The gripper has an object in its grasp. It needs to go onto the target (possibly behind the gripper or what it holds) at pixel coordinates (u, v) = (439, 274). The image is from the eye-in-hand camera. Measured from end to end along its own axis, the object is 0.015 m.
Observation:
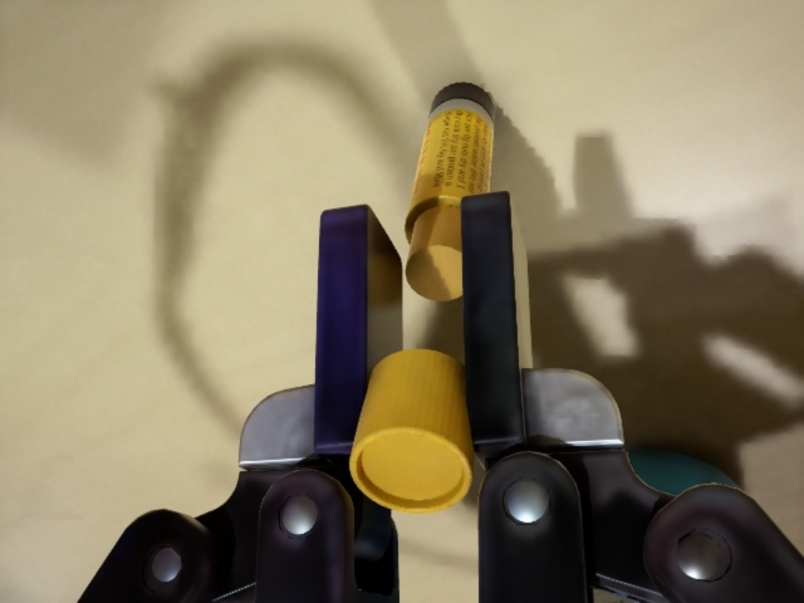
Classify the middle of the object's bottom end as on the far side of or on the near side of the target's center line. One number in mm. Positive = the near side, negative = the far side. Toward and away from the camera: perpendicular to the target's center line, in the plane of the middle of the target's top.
2.4
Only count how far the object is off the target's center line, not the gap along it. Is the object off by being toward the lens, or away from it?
Toward the lens, 2.4 mm.
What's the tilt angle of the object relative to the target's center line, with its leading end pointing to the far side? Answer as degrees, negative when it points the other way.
1
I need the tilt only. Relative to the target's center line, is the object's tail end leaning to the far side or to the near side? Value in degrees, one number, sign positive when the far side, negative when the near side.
-1
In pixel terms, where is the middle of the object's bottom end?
[423, 390]
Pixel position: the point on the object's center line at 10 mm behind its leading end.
[415, 442]
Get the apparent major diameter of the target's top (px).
68 px
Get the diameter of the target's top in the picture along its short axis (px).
55 px
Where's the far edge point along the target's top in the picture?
[435, 301]
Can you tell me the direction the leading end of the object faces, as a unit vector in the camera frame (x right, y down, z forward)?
[0.13, -0.59, 0.80]
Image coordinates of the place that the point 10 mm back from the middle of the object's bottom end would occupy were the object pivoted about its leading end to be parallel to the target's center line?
[415, 444]
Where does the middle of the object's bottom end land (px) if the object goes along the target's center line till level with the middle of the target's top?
[442, 262]
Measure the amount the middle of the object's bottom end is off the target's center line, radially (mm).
2.4 mm
